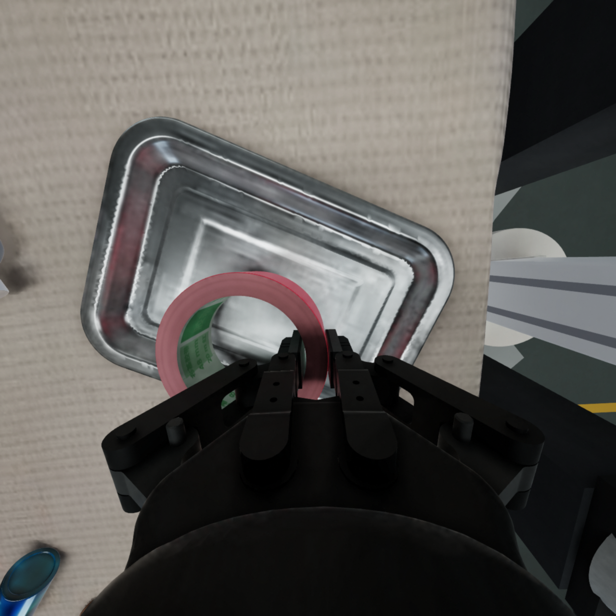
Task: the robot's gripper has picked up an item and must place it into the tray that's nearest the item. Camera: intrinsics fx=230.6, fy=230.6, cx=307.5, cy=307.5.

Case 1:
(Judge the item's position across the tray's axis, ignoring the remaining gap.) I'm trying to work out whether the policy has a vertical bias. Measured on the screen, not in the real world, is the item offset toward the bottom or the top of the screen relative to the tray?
Bottom
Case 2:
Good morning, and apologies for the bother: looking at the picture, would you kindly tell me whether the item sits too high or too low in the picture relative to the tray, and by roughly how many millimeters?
Too low, by 27.4 mm
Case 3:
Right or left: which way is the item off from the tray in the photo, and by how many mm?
Left, 3.2 mm
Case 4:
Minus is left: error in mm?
-3.2 mm
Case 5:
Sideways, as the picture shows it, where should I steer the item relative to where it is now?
Further right
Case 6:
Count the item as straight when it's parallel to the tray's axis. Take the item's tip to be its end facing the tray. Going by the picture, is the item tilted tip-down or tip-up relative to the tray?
tip-down
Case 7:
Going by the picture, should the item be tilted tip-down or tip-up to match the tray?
tip-up
